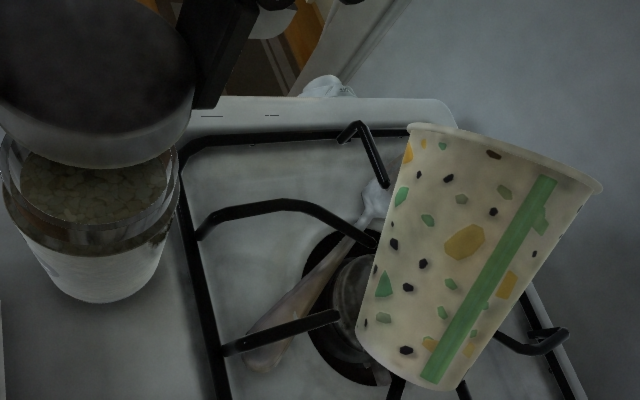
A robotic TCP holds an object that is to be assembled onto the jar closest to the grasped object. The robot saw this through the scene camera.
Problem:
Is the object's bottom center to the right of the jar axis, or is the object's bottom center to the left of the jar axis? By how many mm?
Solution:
1.7 mm right
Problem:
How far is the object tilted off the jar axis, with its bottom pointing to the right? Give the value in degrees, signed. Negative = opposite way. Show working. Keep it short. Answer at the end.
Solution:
Bottom at (99, 92)
10 mm back along its center line: (97, 65)
If it were straight, that would be at (97, 65)
The difference has a component of 0.5 px to the left
At about 4.91 px/mm, that's 0.5 / 4.91 = 0.1 mm
Its top leans asin(0.1 / 10) = 1° that way, so its bottom points to the right
Answer: 1
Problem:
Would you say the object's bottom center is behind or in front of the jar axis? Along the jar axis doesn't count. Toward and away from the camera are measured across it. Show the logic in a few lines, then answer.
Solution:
Bottom at (99, 92), jar at (97, 158)
Gap along the axis ≈ 3.8 mm
Pushed straight on, it lands at (100, 101)
Its miss has a component of 57.1 px away from the viewer
Scale that way ≈ 3.33 px/mm
Offset = 57.1 / 3.33 = 17.1 mm
Answer: behind
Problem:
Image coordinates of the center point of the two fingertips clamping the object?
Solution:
(93, 91)
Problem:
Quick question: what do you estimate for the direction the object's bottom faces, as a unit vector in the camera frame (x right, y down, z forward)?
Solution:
[-0.42, 0.40, 0.81]
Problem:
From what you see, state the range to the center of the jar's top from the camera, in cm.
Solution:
11.0 cm
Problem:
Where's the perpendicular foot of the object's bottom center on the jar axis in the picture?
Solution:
(96, 150)
